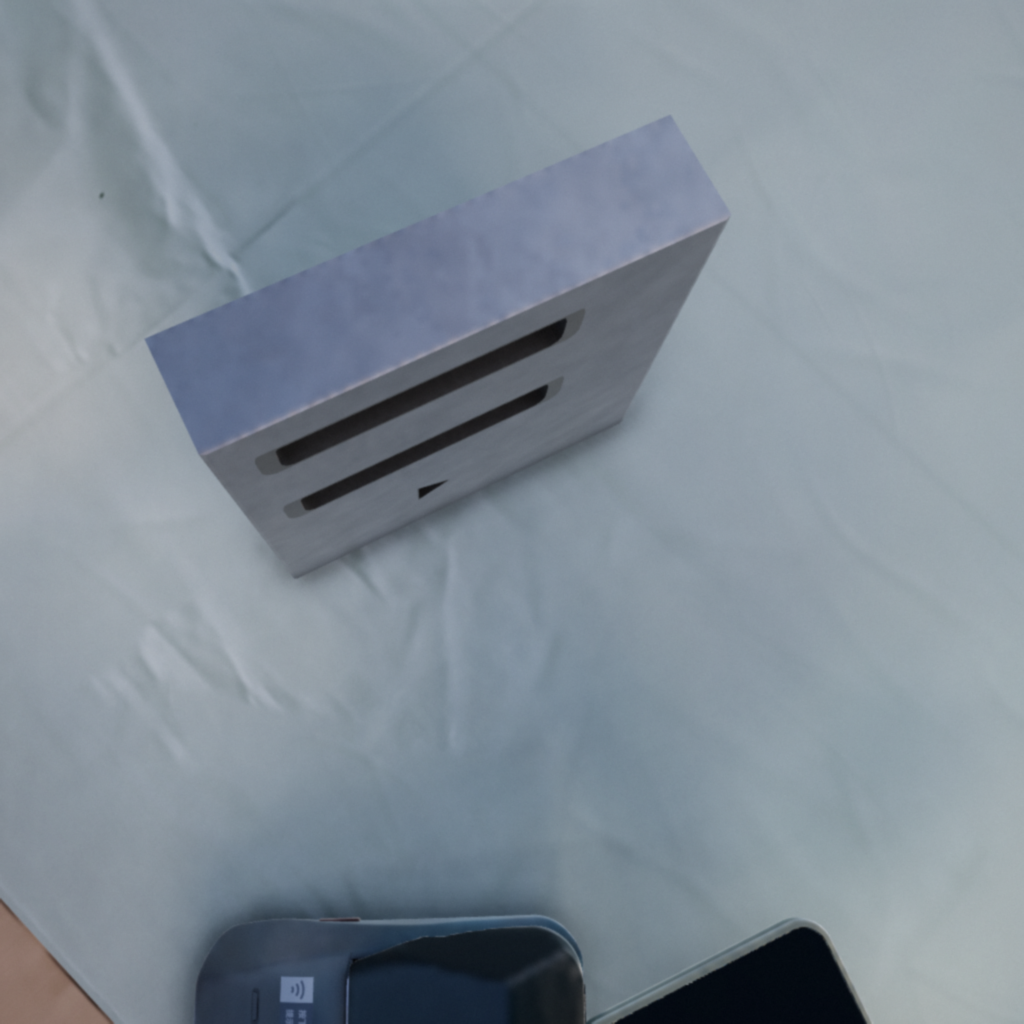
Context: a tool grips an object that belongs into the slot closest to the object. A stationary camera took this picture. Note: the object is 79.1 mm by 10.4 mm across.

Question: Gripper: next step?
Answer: Tilt the object's back end 3.1° right and 2.3° away from the camera, pivoting on its leading end. Then guide it straight in.
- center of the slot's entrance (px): (427, 448)
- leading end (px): (691, 968)
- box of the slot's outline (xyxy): [301, 386, 547, 508]
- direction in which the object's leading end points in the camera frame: [-0.41, -0.88, 0.23]
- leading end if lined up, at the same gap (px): (696, 966)
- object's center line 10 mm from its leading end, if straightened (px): (709, 1002)
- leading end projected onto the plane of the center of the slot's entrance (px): (423, 450)
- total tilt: 3.8°
